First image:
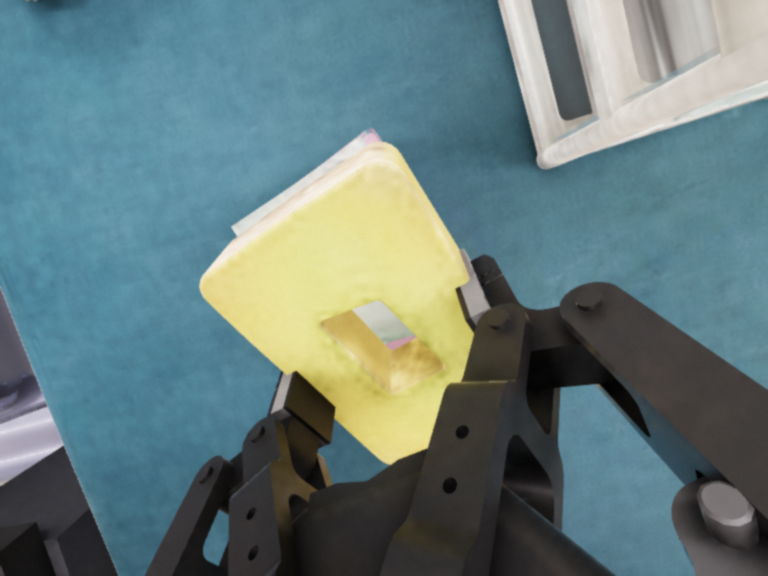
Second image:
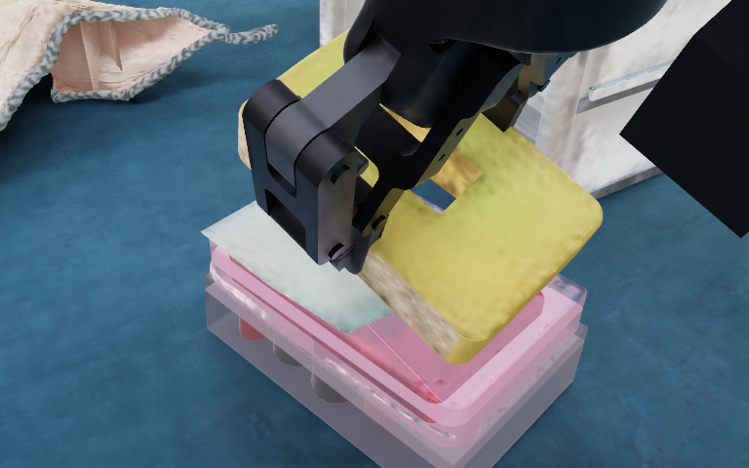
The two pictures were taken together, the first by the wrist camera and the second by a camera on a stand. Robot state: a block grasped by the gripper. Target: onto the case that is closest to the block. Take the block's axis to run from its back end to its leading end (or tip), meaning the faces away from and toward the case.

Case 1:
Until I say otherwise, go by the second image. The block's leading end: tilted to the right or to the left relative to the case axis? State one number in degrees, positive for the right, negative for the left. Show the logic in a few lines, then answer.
Leading end at (408, 198)
10 mm back along its center line: (413, 184)
If it were straight, that would be at (409, 175)
The difference has a component of 4.2 px to the right
At about 2.91 px/mm, that's 4.2 / 2.91 = 1.4 mm
Its back end leans asin(1.4 / 10) = 8° that way, so its leading end points to the left
Answer: -8
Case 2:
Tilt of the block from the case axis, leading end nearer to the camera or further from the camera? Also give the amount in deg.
Further, 22°
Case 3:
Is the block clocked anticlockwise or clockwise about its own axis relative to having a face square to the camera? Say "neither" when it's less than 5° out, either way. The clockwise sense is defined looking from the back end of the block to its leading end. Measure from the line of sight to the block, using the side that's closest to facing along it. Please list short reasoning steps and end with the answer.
Across its leading end, its midline runs from (300, 98) to (524, 307)
Square to the camera, that would run from (261, 143) to (555, 254)
So it's rolled about 25° clockwise
Answer: Clockwise
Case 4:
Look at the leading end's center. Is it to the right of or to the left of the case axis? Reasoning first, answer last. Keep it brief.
Leading end at (408, 198), case at (387, 260)
Gap along the axis ≈ 29.3 mm
Pushed straight on, it lands at (403, 260)
Its miss has a component of 16.1 px to the right
Scale that way ≈ 2.67 px/mm
Offset = 16.1 / 2.67 = 6.0 mm
Answer: Right
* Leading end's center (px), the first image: (388, 311)
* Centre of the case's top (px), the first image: (376, 295)
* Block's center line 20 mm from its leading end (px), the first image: (389, 346)
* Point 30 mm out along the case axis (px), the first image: (373, 308)
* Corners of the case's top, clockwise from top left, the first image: (225, 227), (371, 124), (520, 359), (379, 444)
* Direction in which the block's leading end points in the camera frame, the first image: [0.00, -0.53, 0.85]
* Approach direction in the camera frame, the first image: [0.02, -0.15, 0.99]
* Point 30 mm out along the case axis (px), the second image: (390, 196)
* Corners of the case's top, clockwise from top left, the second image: (194, 233), (338, 148), (590, 288), (456, 417)
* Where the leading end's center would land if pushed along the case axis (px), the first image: (388, 298)
